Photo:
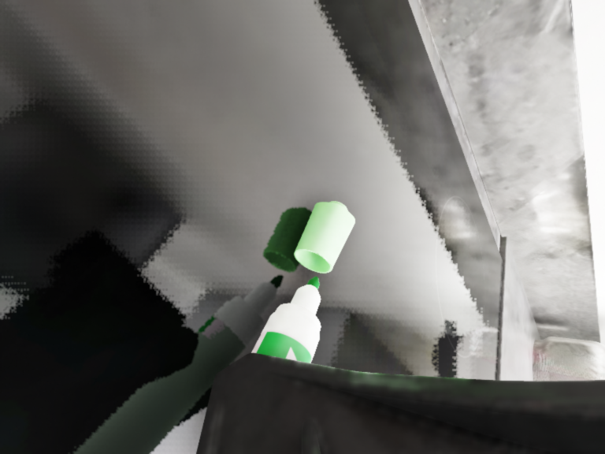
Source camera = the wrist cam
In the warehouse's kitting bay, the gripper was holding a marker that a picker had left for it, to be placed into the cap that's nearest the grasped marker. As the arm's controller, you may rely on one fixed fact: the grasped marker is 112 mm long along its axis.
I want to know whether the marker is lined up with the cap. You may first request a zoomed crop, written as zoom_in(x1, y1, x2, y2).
zoom_in(250, 220, 390, 360)
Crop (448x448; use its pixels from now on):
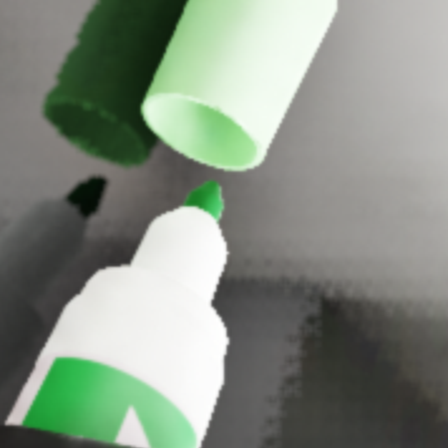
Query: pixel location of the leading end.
[213, 184]
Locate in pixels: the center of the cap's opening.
[201, 133]
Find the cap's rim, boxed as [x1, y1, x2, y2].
[147, 97, 257, 166]
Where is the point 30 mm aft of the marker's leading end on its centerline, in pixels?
[114, 410]
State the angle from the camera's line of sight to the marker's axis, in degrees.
51.0°
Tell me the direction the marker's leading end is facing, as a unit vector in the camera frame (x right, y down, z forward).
[0.35, -0.59, 0.73]
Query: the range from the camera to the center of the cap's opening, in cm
11.0 cm
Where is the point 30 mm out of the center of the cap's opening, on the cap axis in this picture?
[88, 373]
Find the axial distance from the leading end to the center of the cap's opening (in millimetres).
3.9 mm
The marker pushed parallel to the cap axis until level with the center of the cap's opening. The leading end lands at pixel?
[225, 157]
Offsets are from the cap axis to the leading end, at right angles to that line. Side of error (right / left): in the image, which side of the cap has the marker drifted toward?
Right
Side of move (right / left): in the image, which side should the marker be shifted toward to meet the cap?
Left
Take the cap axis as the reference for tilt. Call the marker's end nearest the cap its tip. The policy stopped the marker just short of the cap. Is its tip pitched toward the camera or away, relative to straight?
Its tip is pitched away from the camera.
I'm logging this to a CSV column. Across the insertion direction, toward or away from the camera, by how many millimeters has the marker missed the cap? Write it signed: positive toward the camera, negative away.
-3.3
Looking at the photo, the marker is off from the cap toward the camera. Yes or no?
No
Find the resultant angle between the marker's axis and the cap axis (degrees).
15.6°
